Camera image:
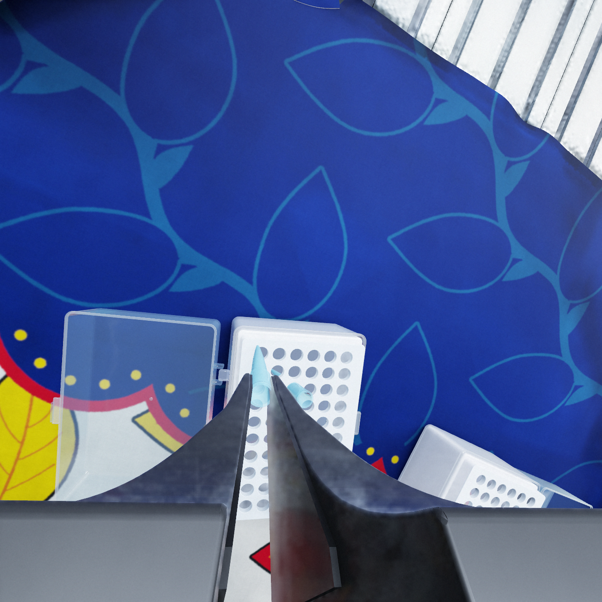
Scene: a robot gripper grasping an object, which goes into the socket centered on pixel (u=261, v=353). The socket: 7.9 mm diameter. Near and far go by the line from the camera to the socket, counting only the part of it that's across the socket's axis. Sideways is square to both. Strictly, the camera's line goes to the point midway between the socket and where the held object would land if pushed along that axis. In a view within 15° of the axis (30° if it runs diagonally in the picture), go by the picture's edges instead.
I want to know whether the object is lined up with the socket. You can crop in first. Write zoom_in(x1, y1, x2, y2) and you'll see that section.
zoom_in(200, 290, 300, 390)
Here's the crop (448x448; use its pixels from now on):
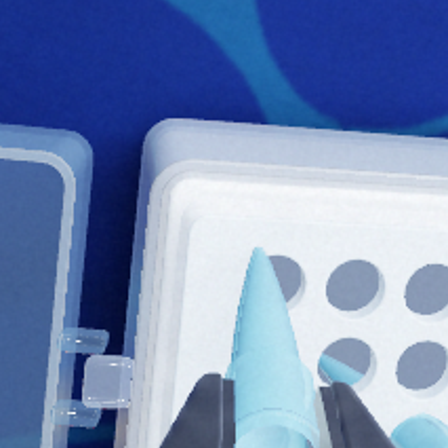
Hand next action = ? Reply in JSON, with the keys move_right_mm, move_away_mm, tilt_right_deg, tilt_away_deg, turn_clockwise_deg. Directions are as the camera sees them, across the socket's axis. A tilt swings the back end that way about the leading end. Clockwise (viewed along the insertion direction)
{"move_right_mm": 0.0, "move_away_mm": 5.5, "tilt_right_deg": 6, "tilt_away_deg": 2, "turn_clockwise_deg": 0}
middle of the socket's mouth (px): x=275, y=285
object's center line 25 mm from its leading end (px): x=262, y=308
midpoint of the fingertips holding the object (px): x=265, y=408
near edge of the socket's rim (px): x=262, y=259
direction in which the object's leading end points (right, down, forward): [-0.14, -0.12, 0.98]
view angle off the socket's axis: 16°
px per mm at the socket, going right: 7.8
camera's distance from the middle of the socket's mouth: 20.4 cm
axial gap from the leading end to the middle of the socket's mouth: 2 mm
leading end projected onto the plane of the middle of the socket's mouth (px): x=257, y=249
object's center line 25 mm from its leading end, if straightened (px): x=284, y=304
